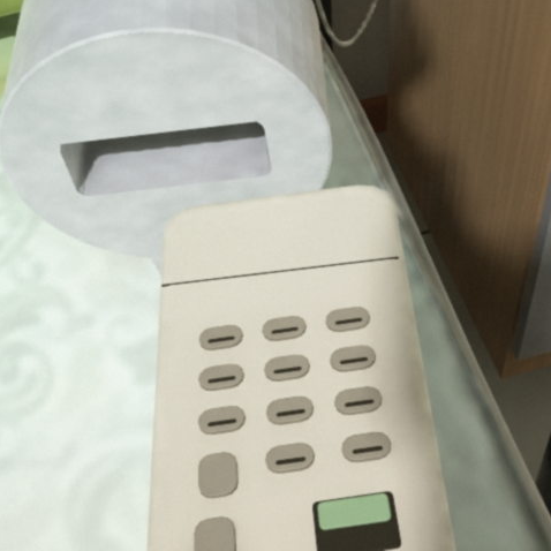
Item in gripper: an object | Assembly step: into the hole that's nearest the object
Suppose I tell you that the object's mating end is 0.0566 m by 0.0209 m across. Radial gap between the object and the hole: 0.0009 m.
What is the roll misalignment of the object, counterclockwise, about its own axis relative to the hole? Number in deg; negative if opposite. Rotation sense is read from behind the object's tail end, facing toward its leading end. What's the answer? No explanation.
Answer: 1

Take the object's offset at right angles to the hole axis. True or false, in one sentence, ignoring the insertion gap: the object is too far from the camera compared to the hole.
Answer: False, it is not too far from the camera.

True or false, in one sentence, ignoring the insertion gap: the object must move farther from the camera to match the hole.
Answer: True, it must move farther from the camera.

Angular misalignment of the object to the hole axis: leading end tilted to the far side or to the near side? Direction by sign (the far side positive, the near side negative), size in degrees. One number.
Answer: 5
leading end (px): x=280, y=219
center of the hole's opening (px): x=168, y=160
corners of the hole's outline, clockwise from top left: x=56, y=144, x=262, y=120, x=273, y=175, x=79, y=197
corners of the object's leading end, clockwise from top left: x=176, y=204, x=374, y=177, x=379, y=233, x=193, y=257
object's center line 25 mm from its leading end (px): x=286, y=294
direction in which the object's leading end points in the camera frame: [-0.07, -0.71, 0.70]
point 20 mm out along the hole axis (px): x=165, y=212
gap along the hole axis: 3.75 cm
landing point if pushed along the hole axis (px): x=274, y=116
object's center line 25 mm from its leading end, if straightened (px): x=285, y=299
